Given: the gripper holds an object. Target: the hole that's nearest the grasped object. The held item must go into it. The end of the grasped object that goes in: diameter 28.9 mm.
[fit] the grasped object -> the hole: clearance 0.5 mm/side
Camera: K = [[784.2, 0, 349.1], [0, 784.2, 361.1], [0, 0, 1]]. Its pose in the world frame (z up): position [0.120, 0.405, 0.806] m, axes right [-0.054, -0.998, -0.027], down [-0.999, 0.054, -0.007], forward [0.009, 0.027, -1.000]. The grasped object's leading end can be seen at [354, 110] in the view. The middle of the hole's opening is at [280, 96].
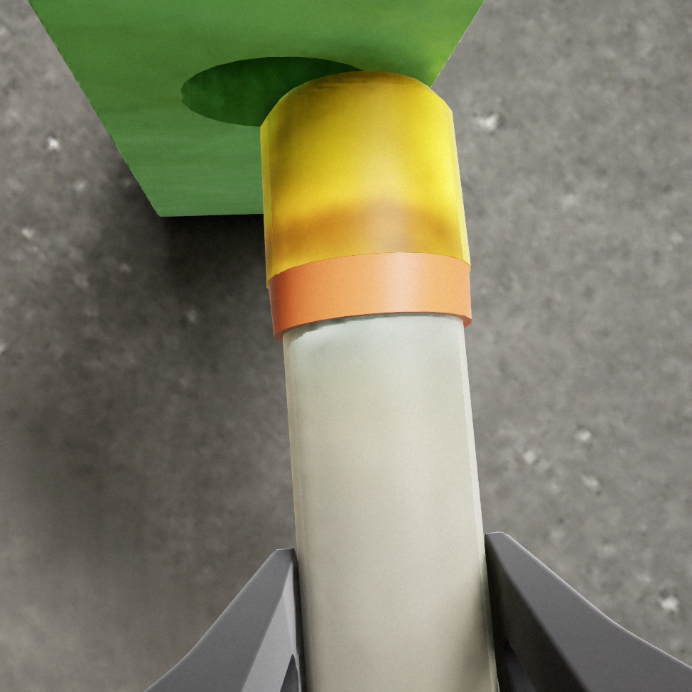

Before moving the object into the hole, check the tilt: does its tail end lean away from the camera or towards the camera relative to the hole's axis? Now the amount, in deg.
Towards, 6°
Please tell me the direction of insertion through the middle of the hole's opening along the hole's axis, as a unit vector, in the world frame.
[1.00, 0.00, 0.00]
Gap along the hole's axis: 4 mm
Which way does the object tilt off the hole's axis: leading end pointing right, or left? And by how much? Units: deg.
Left, 1°
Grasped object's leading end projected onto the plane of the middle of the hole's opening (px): [353, 82]
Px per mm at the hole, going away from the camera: 2.3
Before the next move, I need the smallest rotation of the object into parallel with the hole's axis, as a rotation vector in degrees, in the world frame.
[0, -6, -2]
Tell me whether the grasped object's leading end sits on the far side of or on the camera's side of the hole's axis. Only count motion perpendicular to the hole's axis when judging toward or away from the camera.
Camera's side
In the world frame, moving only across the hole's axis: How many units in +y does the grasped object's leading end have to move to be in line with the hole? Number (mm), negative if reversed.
11
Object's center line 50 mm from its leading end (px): [382, 451]
